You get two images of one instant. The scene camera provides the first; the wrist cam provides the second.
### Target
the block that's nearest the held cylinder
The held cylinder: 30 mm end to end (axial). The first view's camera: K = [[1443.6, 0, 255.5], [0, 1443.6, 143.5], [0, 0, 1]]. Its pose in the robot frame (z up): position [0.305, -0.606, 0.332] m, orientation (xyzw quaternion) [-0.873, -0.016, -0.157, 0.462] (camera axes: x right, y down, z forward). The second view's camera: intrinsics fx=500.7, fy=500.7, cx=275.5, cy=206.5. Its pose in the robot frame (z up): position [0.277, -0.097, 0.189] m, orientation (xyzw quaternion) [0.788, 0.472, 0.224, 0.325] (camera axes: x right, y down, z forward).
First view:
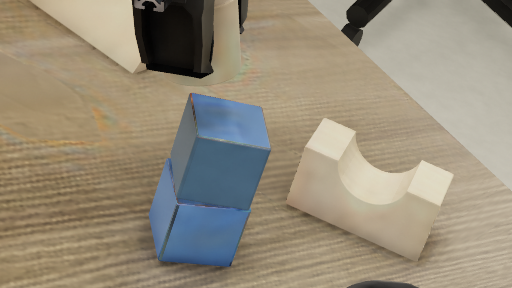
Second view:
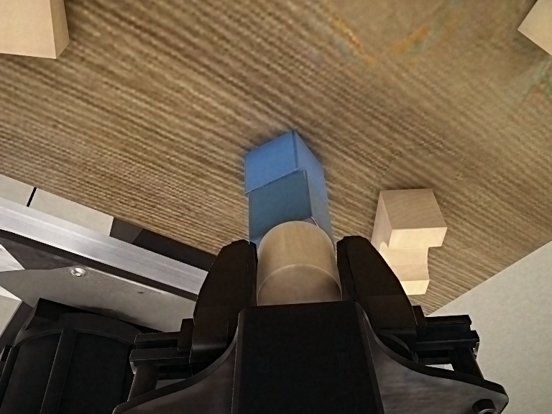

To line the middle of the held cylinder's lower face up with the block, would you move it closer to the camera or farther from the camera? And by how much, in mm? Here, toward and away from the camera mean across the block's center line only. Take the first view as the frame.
2.4 mm closer

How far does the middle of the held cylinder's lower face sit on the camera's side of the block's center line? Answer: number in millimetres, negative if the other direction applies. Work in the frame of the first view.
-2.4

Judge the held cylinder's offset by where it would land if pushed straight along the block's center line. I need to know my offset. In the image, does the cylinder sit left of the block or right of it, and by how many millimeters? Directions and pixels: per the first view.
Left of it, 16.0 mm

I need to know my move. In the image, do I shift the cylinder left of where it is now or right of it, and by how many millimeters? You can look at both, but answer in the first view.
Right of it, 16.0 mm

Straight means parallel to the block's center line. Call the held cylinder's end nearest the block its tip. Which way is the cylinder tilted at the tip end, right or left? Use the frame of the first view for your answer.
Right

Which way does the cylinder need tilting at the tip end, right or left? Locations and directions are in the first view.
Left

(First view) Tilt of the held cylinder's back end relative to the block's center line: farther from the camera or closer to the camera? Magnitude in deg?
2° farther

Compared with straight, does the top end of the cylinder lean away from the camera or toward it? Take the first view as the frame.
away
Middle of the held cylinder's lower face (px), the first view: x=201, y=69
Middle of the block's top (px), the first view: x=230, y=119
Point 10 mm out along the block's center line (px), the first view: x=237, y=98
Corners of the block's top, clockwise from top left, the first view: x=189, y=91, x=262, y=105, x=272, y=149, x=195, y=135
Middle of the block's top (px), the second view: x=294, y=248
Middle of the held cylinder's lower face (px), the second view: x=295, y=253
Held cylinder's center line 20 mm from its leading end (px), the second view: x=298, y=283
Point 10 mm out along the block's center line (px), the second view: x=295, y=267
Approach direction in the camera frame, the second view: [-0.05, -0.72, 0.69]
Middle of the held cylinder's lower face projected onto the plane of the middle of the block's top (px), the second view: x=293, y=224
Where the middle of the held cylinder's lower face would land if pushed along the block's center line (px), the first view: x=190, y=103

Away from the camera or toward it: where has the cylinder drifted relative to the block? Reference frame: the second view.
Toward it

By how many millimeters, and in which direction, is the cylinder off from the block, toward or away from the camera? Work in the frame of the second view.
16.2 mm toward the camera
